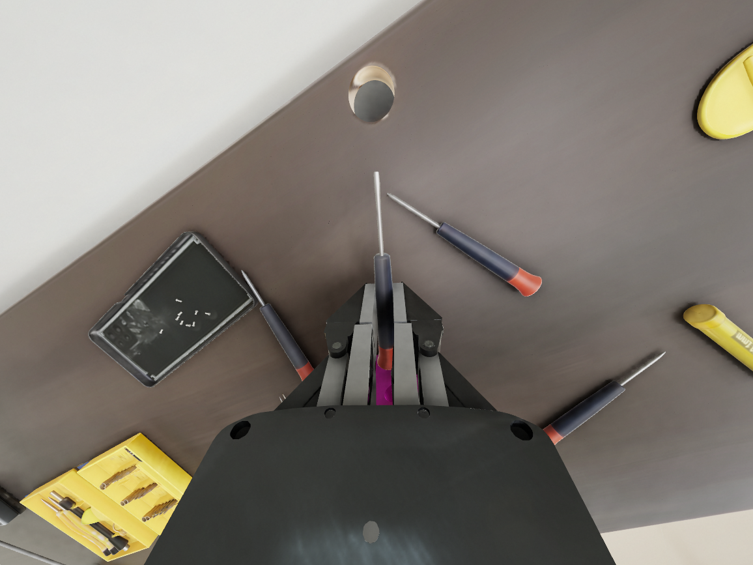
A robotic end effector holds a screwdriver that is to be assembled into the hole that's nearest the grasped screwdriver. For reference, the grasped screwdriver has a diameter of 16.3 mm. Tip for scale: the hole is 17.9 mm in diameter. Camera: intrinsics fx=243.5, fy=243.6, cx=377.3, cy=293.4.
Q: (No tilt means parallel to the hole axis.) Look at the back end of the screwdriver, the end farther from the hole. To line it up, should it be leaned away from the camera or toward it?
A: Away
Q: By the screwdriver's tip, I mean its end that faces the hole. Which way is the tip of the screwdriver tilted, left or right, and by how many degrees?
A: Left, 15 degrees
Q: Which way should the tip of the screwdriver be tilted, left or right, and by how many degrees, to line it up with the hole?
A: Right, 15 degrees
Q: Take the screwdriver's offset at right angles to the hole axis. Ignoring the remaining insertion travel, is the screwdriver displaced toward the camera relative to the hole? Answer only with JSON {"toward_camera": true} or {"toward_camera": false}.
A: {"toward_camera": false}
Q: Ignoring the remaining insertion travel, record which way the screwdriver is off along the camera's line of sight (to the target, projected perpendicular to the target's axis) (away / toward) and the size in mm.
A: Away, 18.2 mm
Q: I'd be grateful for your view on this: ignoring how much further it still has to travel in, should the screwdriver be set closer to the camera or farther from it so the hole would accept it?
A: closer
